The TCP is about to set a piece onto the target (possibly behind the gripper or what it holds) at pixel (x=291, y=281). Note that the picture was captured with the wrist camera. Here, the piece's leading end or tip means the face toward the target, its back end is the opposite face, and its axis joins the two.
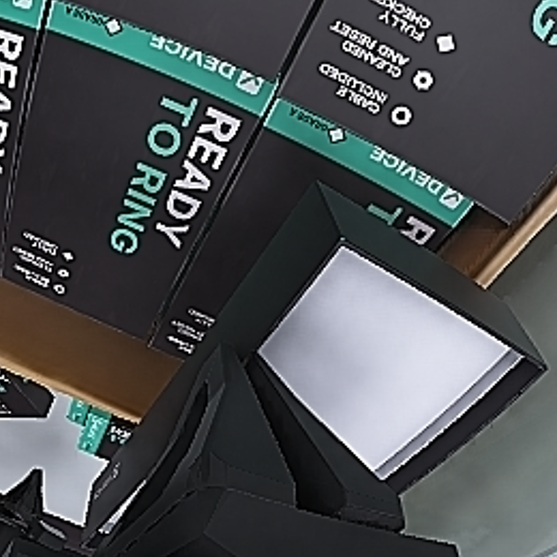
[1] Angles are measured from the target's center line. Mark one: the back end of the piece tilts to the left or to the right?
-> right
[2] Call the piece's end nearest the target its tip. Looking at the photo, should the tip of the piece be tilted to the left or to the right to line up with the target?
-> To the right.
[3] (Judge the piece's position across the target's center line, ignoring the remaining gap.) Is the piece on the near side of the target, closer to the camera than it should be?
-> No
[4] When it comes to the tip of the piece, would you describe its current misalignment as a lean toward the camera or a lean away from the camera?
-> Away
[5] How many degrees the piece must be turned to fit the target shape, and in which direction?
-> 6° counterclockwise
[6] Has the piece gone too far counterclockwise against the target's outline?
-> No
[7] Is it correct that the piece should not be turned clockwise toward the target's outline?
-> Yes
